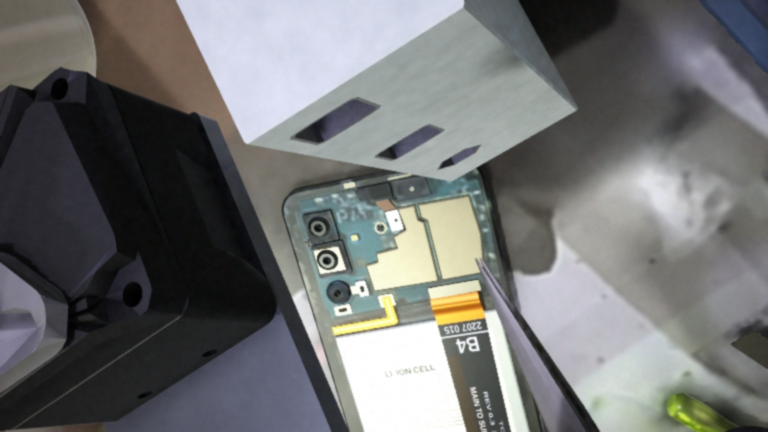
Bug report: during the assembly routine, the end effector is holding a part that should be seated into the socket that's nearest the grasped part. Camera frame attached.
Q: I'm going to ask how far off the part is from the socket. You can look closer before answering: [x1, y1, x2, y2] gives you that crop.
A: [260, 30, 650, 420]
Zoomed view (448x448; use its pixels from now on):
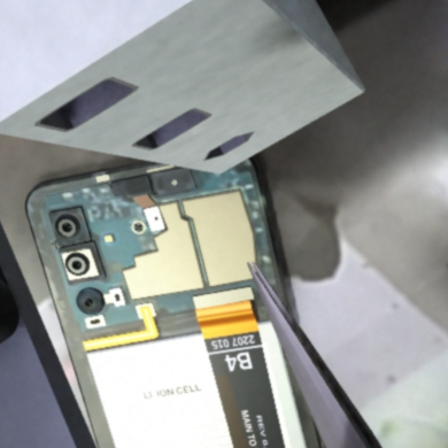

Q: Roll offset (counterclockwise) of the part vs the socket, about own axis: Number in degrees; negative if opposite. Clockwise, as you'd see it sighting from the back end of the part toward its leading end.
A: +5

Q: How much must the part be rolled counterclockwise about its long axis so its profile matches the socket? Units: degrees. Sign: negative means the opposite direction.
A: -5

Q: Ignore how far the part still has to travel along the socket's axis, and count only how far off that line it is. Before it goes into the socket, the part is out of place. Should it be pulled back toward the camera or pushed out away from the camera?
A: Pushed out

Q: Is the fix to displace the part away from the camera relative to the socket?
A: Yes

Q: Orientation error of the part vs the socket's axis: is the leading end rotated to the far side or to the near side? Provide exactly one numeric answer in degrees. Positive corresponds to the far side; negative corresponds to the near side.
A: +2

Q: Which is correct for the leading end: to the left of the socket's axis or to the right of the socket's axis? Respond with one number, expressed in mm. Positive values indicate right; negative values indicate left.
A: +1.7

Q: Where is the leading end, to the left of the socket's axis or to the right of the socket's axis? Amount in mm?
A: right, 1.7 mm

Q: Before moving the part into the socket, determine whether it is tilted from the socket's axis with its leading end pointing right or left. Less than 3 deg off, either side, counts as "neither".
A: neither

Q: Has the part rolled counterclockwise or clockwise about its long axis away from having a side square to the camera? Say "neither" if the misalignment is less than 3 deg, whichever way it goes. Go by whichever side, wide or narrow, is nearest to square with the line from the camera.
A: counterclockwise
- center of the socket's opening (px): [172, 130]
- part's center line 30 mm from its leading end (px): [328, 402]
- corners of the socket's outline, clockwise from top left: [133, 144], [191, 109], [210, 116], [154, 149]
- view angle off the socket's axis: 77 deg
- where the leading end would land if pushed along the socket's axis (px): [178, 124]
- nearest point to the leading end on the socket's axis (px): [242, 266]
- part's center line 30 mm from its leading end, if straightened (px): [324, 404]
